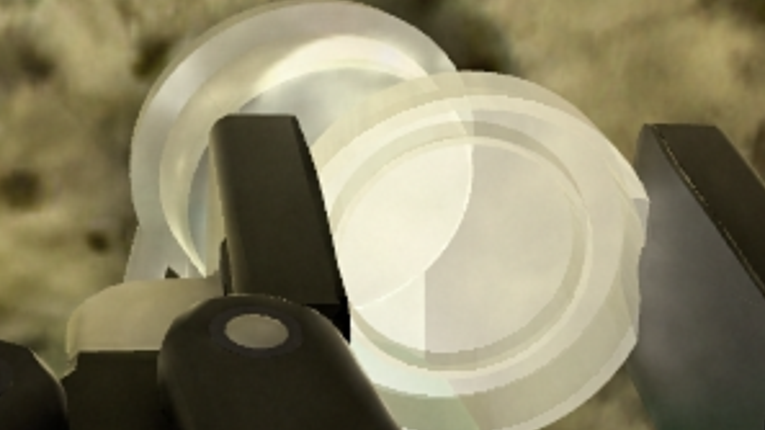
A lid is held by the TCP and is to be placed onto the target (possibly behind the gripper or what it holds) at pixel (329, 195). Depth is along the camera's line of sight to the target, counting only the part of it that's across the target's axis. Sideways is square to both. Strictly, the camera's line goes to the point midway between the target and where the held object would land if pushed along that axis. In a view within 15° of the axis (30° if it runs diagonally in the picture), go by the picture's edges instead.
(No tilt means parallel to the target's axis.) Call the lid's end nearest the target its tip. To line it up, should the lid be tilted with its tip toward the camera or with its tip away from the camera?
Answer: Tilt it 8° with its tip toward the camera.
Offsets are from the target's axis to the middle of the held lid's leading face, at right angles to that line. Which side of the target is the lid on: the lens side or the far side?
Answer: the far side
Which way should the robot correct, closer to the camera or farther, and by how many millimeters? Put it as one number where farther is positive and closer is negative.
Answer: -7 mm
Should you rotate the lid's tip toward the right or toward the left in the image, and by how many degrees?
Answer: Toward the left, 7°
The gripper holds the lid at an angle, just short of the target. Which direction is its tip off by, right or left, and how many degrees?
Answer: Right, 7 degrees
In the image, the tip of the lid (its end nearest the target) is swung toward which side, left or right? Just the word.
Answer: right
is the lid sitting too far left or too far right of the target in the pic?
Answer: too far right
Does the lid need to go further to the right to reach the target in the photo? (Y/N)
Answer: N
